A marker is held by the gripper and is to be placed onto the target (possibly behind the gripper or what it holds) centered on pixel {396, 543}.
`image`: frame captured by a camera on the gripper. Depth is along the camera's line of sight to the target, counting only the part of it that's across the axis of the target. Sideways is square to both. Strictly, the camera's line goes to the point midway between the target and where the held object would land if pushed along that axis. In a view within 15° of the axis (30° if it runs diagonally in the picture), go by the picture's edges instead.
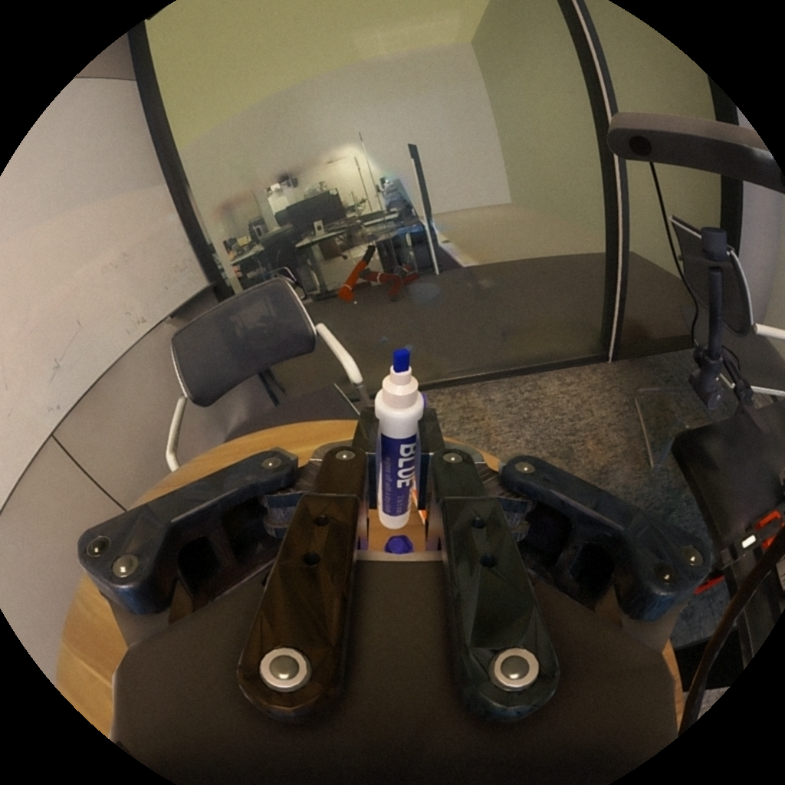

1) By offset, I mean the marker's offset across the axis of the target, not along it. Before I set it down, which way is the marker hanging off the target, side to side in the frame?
Right
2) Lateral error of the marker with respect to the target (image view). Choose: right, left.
Right
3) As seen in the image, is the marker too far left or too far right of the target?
Too far right
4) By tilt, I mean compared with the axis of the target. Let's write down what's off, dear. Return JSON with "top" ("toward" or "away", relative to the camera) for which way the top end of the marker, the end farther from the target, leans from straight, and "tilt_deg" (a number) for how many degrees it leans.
{"top": "toward", "tilt_deg": 9.7}
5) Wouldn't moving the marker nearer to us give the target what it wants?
Yes
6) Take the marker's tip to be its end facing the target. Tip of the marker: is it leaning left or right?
Left.
